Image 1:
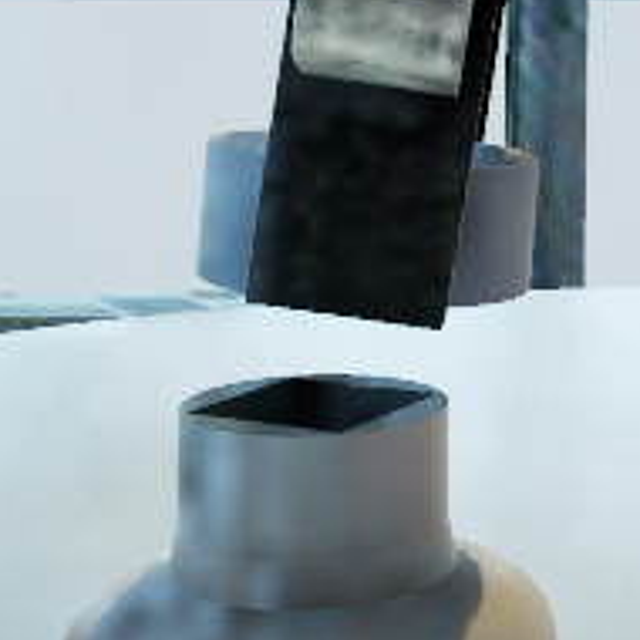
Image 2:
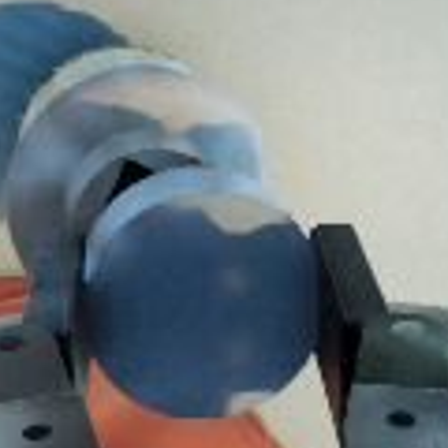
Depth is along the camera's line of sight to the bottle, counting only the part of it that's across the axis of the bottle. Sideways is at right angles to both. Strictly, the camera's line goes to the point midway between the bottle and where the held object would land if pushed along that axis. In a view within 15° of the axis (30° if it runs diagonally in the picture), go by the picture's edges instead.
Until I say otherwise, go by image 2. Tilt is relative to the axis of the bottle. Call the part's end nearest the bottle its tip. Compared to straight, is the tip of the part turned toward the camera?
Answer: Yes
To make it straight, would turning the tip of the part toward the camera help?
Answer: No
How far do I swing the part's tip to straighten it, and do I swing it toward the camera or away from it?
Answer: 4°, away from the camera
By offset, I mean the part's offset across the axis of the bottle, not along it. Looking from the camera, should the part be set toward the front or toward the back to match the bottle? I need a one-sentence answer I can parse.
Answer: It should be set toward the front.
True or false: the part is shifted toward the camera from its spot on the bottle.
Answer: False
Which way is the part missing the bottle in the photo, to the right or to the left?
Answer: It's missing it to the right.
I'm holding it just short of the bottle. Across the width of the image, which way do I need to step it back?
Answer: To the left.
